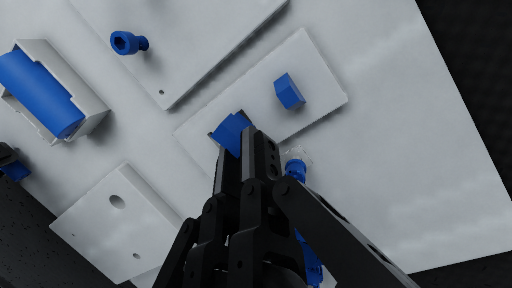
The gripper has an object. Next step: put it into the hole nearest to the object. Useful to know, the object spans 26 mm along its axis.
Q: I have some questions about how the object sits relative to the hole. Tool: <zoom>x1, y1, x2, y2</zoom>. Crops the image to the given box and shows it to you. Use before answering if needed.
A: <zoom>180, 80, 280, 180</zoom>
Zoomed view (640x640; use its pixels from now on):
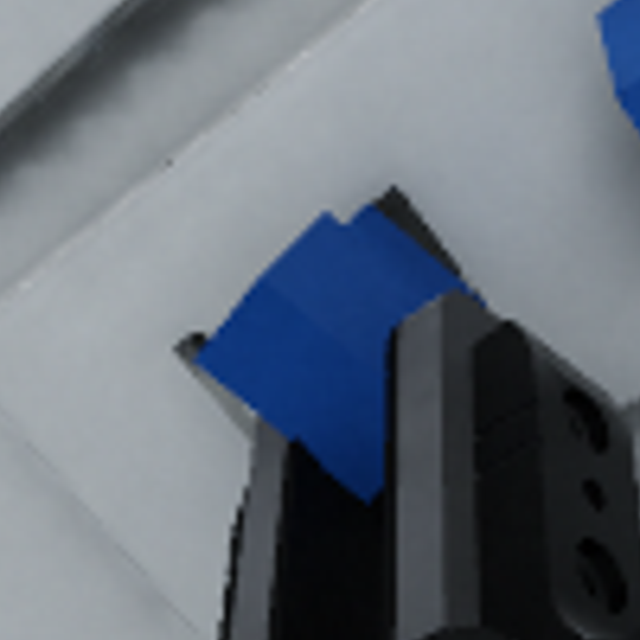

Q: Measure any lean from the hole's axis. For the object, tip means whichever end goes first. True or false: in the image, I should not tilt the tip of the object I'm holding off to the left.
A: False

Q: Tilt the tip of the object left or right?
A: Left

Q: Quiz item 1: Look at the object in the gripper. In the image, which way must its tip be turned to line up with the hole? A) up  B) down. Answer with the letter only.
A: B

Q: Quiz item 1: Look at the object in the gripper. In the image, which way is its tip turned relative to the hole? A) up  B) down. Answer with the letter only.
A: A

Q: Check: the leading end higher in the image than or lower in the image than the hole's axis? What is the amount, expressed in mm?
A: 0.3 mm higher

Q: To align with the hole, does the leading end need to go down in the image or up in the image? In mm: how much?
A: 0.3 mm down

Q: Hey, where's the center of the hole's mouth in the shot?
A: [414, 278]

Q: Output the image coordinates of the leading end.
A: [406, 277]

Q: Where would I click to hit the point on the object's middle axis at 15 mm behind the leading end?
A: [356, 340]

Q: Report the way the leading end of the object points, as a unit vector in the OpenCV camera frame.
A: [0.28, -0.49, 0.83]

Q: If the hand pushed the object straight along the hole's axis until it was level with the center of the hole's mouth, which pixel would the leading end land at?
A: [409, 274]
